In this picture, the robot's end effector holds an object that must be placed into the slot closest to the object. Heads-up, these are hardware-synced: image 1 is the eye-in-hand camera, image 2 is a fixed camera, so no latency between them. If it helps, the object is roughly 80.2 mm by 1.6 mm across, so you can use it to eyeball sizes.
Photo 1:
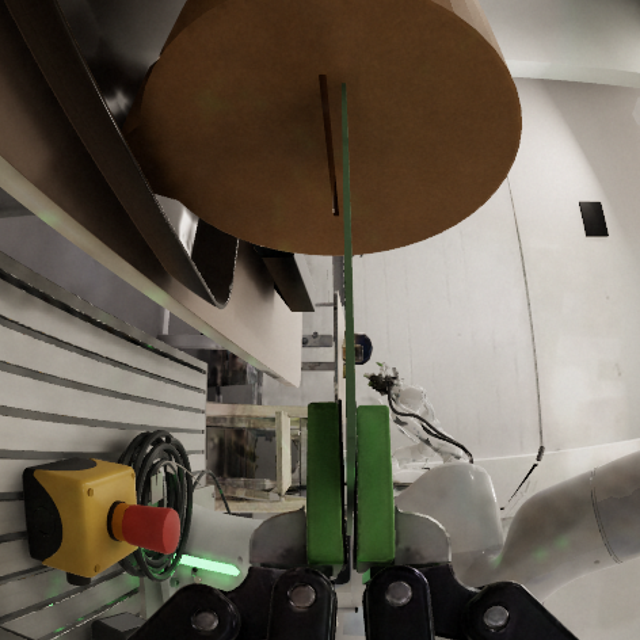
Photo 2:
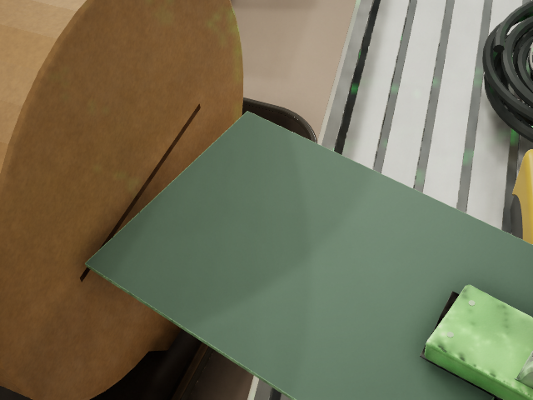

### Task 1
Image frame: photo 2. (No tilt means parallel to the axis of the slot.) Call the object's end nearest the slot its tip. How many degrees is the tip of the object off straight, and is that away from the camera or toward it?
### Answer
8°, away from the camera
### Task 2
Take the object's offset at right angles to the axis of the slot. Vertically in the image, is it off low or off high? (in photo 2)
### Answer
High
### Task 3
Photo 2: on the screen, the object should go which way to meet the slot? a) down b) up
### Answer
a
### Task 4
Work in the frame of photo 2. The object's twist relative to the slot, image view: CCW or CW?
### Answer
CW
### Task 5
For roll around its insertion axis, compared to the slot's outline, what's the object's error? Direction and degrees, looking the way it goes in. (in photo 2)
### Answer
Clockwise 2°
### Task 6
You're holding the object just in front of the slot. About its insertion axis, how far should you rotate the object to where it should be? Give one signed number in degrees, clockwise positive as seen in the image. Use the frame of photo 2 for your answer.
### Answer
-2°
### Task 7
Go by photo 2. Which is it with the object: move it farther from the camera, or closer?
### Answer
Move it farther from the camera, 5 mm.
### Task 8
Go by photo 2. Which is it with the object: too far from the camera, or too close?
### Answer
Too close to the camera, 5 mm.
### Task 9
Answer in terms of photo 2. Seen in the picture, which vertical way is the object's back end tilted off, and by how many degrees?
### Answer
Down, 10°
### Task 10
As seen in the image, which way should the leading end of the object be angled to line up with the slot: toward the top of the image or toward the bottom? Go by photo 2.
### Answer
bottom
